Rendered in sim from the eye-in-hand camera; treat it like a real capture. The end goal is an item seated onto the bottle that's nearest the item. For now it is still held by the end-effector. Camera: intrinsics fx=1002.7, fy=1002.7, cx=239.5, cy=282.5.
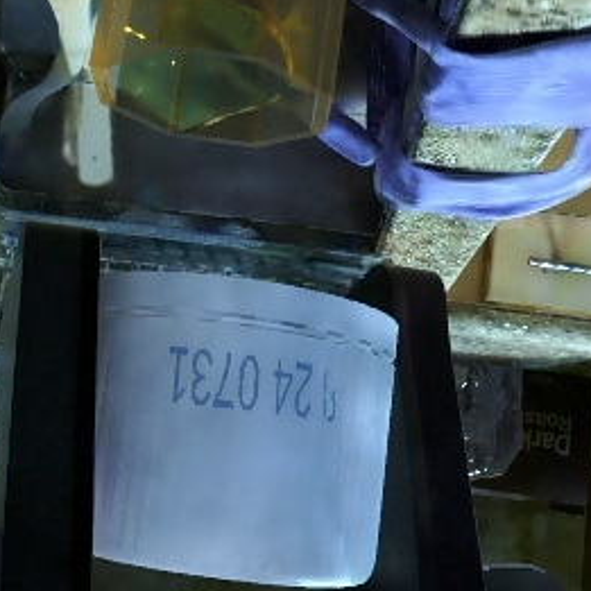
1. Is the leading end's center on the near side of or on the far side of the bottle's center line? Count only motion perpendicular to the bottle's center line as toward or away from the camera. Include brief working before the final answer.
Leading end at [243, 307], bottle at [211, 101]
Gap along the axis ≈ 20.4 mm
Pushed straight on, it lands at [271, 115]
Its miss has a component of 4.7 px to the far side
Scale that way ≈ 3.72 px/mm
Offset = 4.7 / 3.72 = 1.3 mm
Answer: Far side
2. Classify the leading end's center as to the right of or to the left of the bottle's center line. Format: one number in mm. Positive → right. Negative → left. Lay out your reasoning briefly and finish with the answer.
Leading end at [243, 307], bottle at [211, 101]
Gap along the axis ≈ 20.4 mm
Pushed straight on, it lands at [271, 115]
Its miss has a component of 61.3 px right
Scale that way ≈ 9.75 px/mm
Offset = 61.3 / 9.75 = 6.3 mm
Answer: 6.3
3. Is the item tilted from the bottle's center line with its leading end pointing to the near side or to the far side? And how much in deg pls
1 deg to the near side
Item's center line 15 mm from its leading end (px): [223, 460]
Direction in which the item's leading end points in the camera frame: [0.13, -0.97, 0.20]
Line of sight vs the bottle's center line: 68 deg
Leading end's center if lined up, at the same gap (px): [180, 295]
